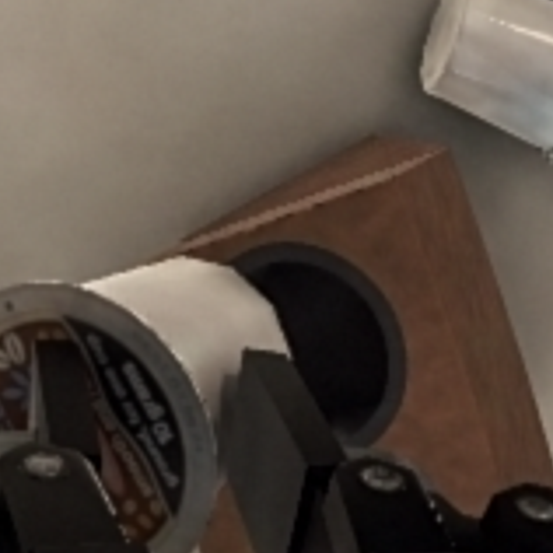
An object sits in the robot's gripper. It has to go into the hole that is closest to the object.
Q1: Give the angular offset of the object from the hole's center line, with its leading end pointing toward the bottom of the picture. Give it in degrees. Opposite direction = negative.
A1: -1

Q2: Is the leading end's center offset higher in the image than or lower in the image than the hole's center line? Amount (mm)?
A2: 20 mm higher
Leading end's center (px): (199, 355)
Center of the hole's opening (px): (296, 356)
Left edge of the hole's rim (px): (209, 335)
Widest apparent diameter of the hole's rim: 195 px
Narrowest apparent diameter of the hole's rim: 170 px
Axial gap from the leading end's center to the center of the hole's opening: 62 mm
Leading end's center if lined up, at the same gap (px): (179, 449)
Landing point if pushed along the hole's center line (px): (314, 277)
